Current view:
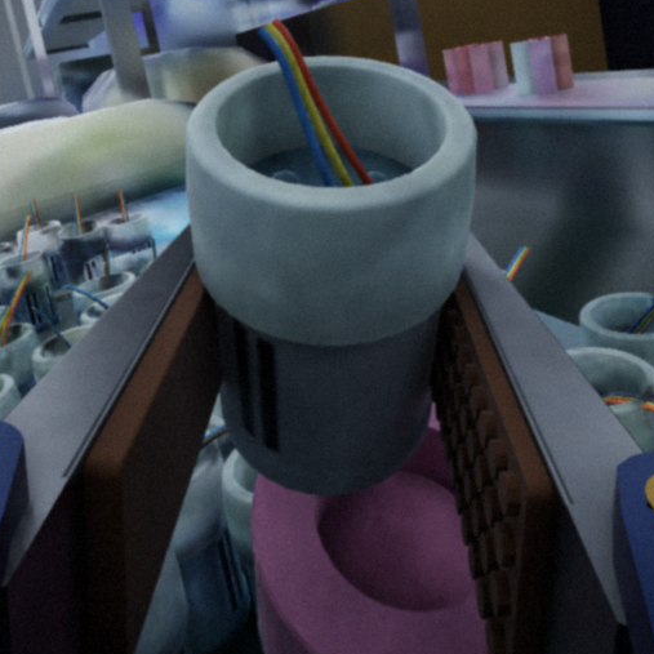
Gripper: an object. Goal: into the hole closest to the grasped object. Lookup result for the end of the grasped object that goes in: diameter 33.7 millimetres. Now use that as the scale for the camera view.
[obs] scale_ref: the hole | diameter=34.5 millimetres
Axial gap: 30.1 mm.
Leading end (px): (326, 391)
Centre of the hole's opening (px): (406, 503)
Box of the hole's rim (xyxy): [313, 421, 503, 611]
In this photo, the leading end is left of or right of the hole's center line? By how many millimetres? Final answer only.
Left, 15.1 mm
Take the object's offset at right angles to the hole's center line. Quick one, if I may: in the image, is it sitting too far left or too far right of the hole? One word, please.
left
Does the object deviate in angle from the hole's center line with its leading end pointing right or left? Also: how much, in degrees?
Left, 1°
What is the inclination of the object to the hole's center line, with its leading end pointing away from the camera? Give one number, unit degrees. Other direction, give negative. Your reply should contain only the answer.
4
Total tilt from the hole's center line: 4°
